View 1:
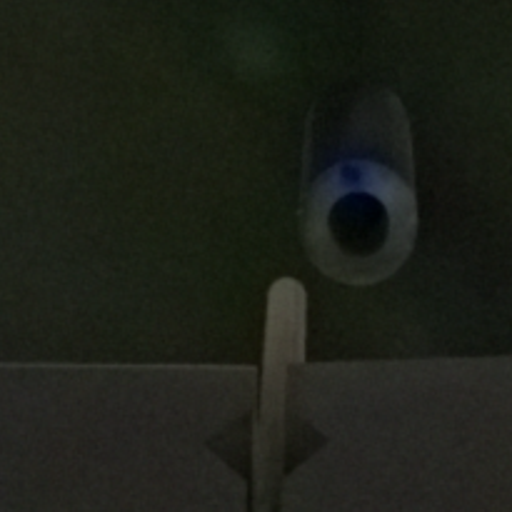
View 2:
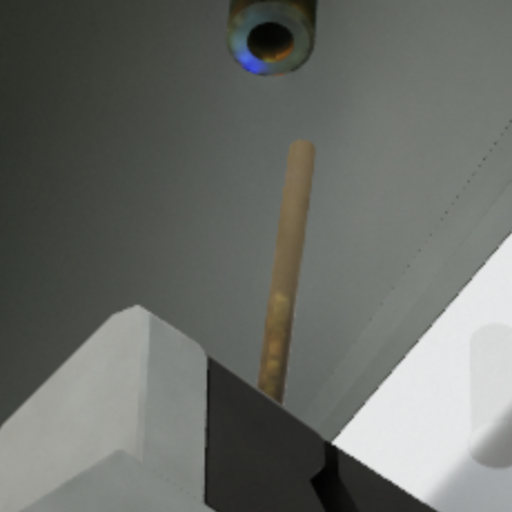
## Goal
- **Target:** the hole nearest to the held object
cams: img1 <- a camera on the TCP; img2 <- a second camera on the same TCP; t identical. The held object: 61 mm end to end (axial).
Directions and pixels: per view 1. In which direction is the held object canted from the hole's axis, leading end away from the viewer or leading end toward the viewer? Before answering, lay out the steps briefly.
Leading end at (287, 295)
20 mm back along its center line: (279, 450)
If it were straight, that would be at (274, 475)
The difference has a component of 25.4 px toward the viewer
At about 23.98 px/mm, that's 25.4 / 23.98 = 1.1 mm
Its back end leans asin(1.1 / 20) = 3° that way, so its leading end points away from the viewer
Final answer: Away
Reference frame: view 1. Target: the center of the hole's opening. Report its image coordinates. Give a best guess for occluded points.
(358, 224)
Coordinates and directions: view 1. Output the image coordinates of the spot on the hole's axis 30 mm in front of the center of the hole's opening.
(361, 472)
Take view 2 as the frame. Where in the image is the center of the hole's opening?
(270, 42)
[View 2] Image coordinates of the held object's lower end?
(302, 148)
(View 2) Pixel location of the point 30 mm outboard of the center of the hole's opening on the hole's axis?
(249, 287)
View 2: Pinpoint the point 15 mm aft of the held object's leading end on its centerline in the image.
(285, 279)
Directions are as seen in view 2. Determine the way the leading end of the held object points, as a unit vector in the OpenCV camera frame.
[0.09, -0.62, 0.78]
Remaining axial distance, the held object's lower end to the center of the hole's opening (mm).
10.3 mm
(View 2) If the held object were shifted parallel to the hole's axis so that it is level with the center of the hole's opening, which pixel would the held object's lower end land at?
(307, 69)
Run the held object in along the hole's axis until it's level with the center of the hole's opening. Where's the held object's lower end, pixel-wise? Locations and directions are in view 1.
(292, 225)
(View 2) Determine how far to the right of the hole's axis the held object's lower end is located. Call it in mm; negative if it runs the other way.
3.0
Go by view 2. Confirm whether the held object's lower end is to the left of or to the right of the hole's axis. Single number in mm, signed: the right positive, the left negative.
3.0
